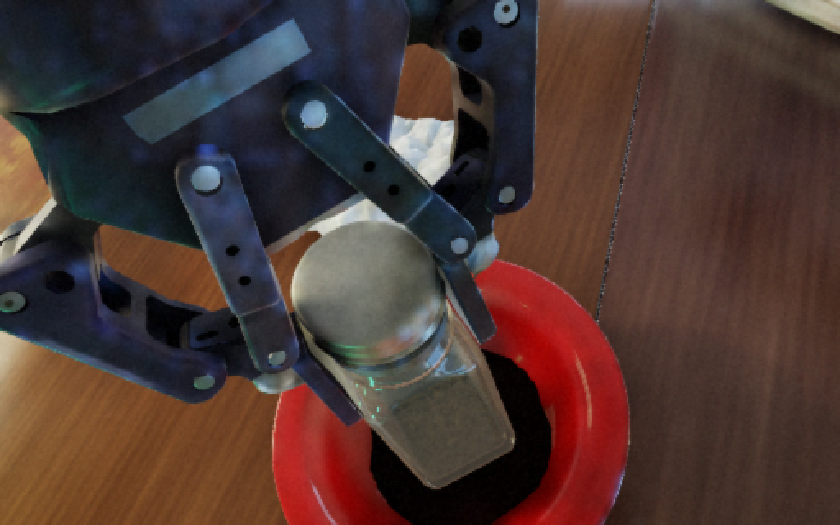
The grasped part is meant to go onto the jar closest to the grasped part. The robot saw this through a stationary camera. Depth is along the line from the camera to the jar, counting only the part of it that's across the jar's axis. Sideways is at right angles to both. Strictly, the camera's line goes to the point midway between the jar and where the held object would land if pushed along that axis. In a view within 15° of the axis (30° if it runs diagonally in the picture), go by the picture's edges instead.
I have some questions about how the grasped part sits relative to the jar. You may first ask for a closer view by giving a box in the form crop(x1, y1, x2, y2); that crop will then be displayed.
crop(230, 130, 490, 390)
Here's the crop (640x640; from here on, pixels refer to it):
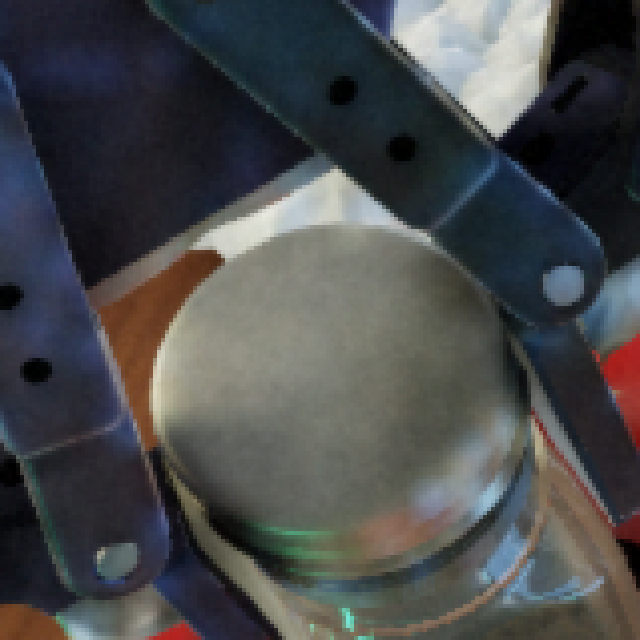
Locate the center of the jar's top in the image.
(362, 440)
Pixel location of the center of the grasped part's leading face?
(350, 413)
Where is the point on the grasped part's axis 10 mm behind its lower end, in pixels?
(325, 377)
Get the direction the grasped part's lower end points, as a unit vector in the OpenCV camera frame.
[0.24, 0.50, 0.83]
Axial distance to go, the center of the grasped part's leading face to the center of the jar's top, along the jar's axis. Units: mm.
1.6 mm
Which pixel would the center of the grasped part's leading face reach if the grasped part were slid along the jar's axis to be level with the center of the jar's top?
(354, 419)
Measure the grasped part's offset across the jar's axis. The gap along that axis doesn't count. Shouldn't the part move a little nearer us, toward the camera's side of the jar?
Yes
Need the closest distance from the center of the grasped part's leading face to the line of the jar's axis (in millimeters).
3.6
